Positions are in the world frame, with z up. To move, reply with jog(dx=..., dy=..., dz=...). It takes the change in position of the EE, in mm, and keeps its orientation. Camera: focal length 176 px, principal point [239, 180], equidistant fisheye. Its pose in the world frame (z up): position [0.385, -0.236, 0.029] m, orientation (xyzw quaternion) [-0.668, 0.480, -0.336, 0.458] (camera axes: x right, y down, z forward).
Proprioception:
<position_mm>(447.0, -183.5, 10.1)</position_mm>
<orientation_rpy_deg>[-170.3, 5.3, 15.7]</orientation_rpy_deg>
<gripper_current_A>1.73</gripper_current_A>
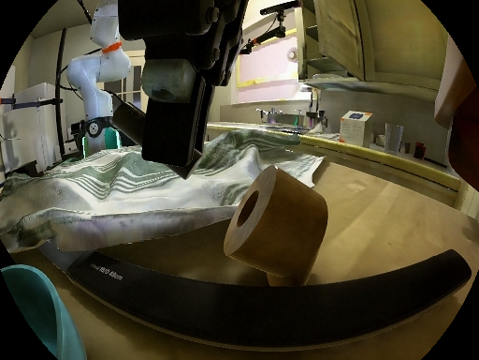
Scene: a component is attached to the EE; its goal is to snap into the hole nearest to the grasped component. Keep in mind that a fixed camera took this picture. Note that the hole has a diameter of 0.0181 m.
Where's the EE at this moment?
(447.0, -183.5, 10.1)
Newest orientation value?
[-170.3, 5.3, 15.7]
